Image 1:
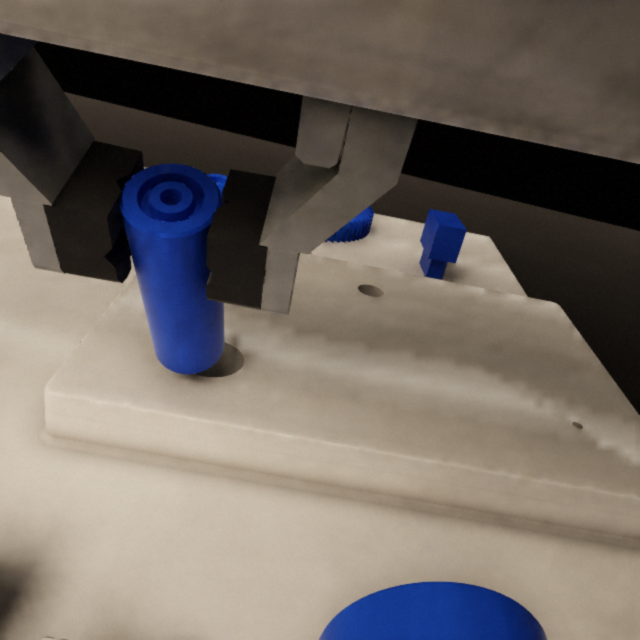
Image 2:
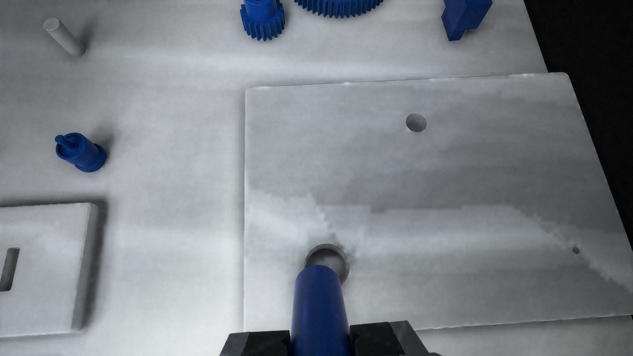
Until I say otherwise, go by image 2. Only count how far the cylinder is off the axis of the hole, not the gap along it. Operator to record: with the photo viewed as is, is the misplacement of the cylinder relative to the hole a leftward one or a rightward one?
Leftward
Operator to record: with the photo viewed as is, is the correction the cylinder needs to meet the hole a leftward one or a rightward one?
Rightward
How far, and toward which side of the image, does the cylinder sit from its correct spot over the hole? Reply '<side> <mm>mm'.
left 4mm
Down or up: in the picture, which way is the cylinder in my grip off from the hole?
down
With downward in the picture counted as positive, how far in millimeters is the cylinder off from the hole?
+7 mm
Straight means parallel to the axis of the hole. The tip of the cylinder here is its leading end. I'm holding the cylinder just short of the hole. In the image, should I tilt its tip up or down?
Down
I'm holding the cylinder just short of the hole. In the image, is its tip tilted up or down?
Up
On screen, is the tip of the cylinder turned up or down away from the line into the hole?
up
